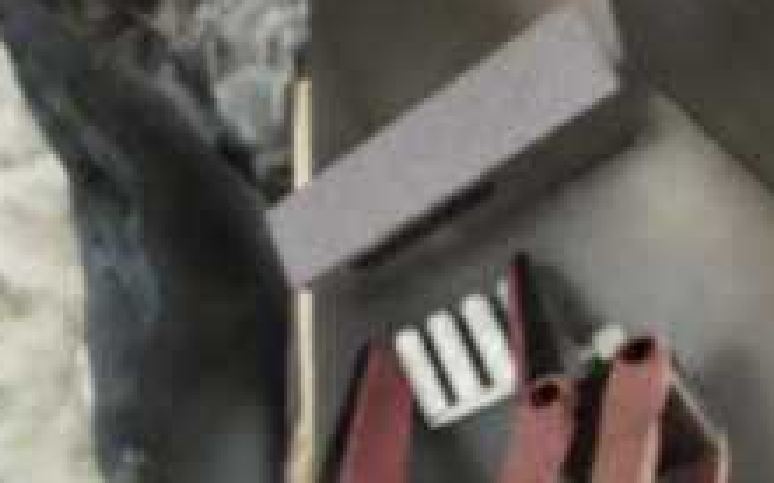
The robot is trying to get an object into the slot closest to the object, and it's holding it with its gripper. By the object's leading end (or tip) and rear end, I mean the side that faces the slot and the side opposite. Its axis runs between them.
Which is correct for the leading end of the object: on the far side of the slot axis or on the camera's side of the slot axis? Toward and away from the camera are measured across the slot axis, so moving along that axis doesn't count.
Far side
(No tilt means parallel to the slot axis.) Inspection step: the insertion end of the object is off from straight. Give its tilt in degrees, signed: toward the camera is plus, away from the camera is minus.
4°
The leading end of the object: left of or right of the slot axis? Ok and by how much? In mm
Right, 0.1 mm
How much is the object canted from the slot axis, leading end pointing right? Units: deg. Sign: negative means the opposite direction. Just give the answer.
0
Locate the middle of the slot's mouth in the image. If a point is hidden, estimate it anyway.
[420, 230]
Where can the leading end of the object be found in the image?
[454, 308]
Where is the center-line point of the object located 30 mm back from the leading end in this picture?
[492, 396]
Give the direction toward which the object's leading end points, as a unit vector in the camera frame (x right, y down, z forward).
[-0.40, -0.91, 0.15]
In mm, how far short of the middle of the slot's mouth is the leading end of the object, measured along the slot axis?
20.0 mm
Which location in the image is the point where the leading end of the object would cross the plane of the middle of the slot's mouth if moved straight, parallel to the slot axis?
[431, 252]
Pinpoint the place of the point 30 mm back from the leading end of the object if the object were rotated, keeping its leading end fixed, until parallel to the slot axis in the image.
[491, 396]
